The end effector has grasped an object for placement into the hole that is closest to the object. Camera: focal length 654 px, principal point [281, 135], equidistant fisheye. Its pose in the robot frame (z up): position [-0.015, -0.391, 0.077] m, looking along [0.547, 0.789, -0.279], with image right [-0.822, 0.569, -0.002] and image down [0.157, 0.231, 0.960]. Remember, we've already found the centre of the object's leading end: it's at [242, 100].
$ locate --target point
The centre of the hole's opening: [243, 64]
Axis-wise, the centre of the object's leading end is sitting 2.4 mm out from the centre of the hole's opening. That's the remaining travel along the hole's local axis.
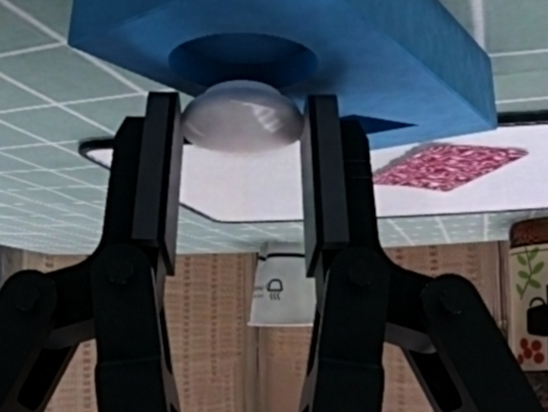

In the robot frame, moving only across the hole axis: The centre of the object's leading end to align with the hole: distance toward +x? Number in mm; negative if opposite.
-10.3

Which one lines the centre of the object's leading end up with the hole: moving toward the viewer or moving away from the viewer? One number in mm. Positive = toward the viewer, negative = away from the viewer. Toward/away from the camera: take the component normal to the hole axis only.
16.6

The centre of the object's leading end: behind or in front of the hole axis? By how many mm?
16.6 mm behind

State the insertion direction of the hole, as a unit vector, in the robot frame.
[0.00, 0.00, -1.00]

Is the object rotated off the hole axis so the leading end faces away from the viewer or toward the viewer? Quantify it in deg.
9° away

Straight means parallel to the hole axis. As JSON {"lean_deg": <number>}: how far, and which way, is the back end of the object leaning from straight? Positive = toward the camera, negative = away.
{"lean_deg": 9}

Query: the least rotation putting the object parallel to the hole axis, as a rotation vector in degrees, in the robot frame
[-7, 6, 0]

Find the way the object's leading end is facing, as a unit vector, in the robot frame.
[0.10, 0.12, -0.99]

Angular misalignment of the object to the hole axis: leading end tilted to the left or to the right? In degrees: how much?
0°

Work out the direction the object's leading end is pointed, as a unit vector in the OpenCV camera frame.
[-0.01, -0.91, 0.42]

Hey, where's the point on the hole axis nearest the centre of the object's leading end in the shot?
[242, 74]

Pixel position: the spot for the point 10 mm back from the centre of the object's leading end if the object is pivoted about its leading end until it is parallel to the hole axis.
[241, 140]

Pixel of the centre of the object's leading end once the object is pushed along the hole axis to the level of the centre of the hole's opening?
[242, 90]
